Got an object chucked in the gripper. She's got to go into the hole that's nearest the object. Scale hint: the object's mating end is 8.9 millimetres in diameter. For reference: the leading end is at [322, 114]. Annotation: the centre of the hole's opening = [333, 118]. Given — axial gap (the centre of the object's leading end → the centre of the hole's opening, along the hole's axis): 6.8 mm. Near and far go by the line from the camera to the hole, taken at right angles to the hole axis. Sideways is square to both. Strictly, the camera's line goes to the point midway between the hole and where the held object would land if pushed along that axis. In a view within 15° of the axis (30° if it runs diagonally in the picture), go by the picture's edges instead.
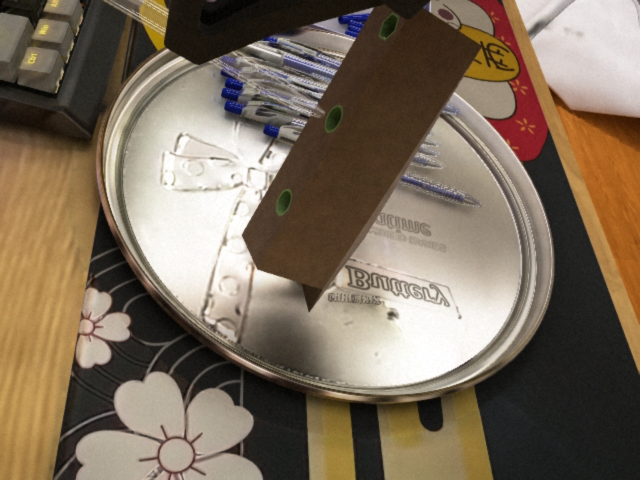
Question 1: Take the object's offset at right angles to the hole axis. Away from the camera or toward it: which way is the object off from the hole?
toward
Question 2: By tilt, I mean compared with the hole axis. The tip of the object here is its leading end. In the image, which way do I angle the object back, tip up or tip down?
Tip up
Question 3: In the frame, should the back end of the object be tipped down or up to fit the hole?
down
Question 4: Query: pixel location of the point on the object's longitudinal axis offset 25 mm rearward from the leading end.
[271, 84]
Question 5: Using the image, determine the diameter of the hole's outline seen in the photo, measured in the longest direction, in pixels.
25
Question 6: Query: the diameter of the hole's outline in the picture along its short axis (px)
12
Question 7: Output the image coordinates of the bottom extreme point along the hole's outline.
[328, 130]
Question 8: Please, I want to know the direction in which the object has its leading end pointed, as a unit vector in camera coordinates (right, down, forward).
[0.77, 0.36, 0.53]
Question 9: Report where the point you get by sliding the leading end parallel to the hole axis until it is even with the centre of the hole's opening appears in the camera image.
[335, 121]
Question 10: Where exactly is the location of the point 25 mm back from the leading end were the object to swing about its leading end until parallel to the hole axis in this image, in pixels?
[269, 89]
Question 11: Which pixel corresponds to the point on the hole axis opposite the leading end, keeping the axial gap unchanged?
[320, 112]
